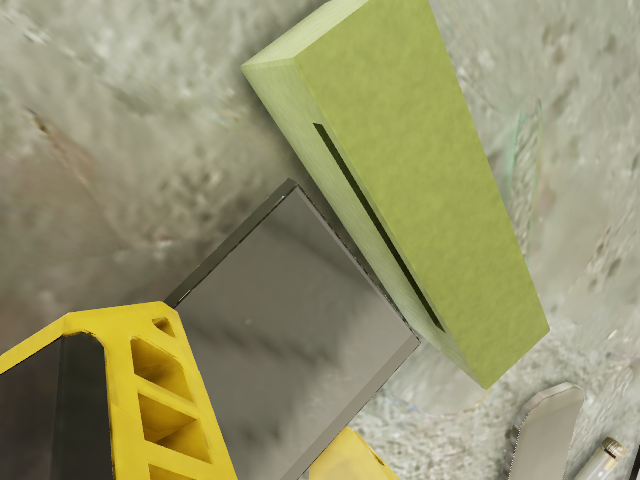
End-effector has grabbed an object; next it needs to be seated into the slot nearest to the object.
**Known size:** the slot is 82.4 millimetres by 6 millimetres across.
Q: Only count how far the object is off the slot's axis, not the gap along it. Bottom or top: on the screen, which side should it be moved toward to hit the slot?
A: top

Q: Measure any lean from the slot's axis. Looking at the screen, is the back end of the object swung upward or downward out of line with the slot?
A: downward

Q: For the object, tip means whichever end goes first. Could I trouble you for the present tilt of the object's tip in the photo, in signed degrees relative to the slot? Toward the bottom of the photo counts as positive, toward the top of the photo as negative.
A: -6°

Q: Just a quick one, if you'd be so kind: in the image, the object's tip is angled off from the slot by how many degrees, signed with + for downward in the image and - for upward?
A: -6°

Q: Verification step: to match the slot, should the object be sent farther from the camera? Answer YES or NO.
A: NO

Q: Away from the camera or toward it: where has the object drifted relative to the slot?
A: Away from it

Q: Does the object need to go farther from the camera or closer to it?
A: Closer to the camera, by 3 mm.
